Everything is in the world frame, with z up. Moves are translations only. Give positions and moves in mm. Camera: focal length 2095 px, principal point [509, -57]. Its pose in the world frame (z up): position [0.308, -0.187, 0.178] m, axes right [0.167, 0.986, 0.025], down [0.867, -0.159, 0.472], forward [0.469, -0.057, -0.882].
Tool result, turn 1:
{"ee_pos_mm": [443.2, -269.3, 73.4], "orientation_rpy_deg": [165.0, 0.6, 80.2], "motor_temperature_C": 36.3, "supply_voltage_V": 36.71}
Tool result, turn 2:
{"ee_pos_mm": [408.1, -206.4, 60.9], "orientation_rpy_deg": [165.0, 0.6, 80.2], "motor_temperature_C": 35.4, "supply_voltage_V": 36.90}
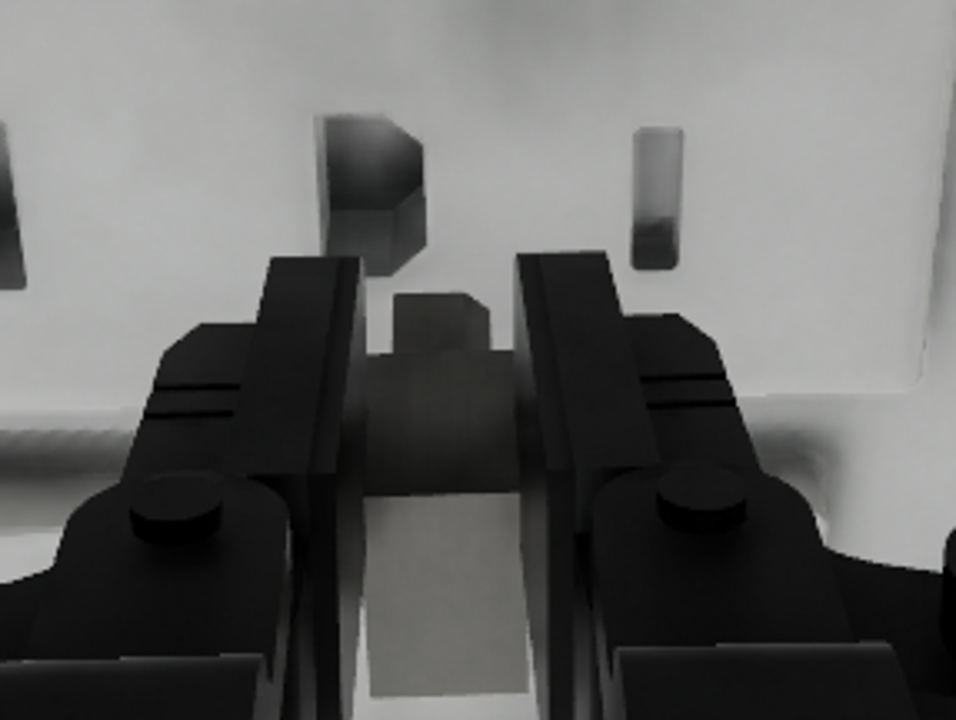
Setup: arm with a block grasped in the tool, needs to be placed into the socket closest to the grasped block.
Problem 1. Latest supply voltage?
36.90 V
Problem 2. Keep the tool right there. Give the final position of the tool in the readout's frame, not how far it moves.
[408.1, -206.4, 60.9]
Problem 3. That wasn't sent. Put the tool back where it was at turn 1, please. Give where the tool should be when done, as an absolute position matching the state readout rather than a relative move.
[443.2, -269.3, 73.4]
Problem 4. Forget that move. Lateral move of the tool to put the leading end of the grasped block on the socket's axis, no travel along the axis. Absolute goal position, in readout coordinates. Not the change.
[405.1, -212.9, 60.9]
